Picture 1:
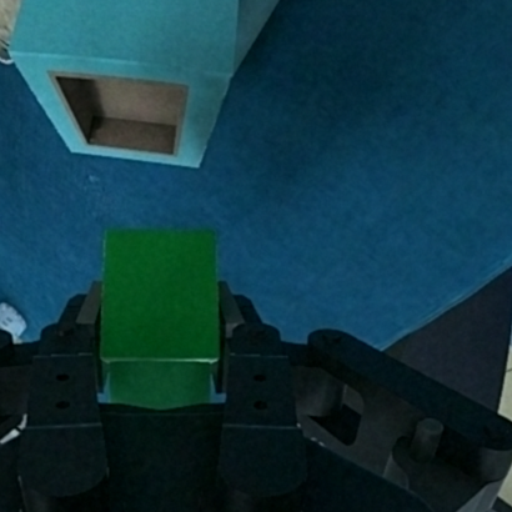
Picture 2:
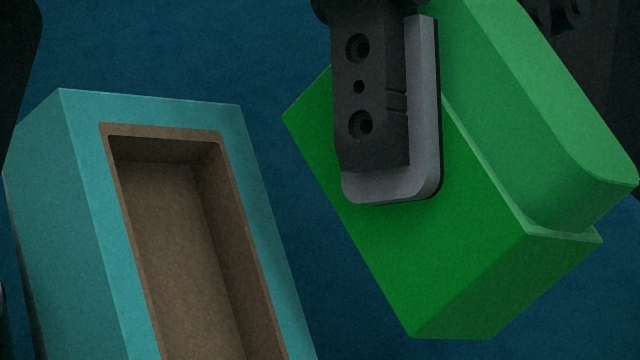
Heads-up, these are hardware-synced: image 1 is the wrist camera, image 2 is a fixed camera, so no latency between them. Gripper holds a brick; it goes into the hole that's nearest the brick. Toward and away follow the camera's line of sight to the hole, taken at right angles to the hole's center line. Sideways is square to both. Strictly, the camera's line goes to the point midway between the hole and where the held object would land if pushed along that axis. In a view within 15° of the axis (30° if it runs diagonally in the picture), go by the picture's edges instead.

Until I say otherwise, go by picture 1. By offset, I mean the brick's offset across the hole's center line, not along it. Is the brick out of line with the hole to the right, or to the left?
right
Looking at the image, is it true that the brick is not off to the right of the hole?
No
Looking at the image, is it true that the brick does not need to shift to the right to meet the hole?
Yes
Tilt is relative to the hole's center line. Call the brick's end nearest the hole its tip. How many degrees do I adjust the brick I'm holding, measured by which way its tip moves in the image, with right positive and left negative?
6.4°
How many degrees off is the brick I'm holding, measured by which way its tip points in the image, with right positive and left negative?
-6.4°
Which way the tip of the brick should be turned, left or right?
It should be turned to the right.
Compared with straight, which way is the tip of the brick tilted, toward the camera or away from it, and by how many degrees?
Away from the camera, 13.8°
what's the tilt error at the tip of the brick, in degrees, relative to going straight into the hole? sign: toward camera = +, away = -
-13.8°
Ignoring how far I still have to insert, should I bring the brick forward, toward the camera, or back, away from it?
I should bring it forward.
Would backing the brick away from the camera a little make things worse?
Yes
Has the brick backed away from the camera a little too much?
Yes
